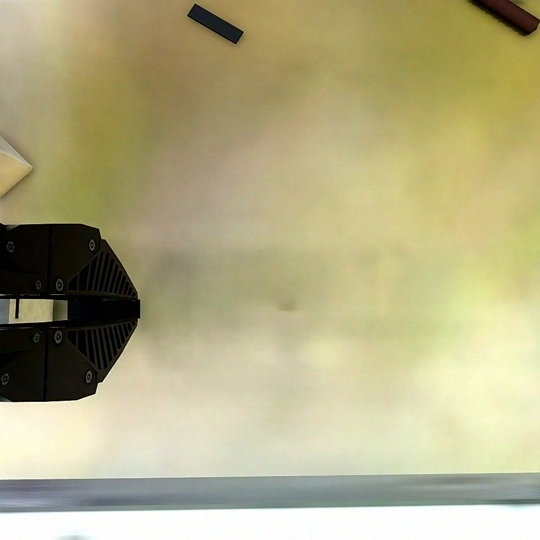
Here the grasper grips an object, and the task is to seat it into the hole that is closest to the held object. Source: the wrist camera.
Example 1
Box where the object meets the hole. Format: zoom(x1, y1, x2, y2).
zoom(0, 220, 200, 420)
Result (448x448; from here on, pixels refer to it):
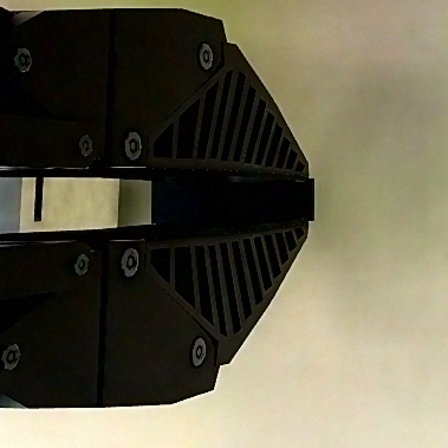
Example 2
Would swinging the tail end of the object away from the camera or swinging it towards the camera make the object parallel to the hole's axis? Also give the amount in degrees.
3° away
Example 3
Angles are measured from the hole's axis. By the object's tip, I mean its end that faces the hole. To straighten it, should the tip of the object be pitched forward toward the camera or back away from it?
The tip should be pitched forward toward the camera.
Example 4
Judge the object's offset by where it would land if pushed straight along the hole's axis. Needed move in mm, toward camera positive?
-3.8 mm
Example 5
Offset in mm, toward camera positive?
3.8 mm
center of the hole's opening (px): (38, 194)
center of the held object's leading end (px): (152, 202)
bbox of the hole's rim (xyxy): [34, 171, 43, 218]
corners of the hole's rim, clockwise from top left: (36, 171), (43, 171), (41, 217), (34, 218)
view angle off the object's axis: 61°
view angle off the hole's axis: 59°
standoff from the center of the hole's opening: 28.5 mm
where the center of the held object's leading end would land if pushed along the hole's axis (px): (28, 202)
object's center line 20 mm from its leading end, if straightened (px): (239, 201)
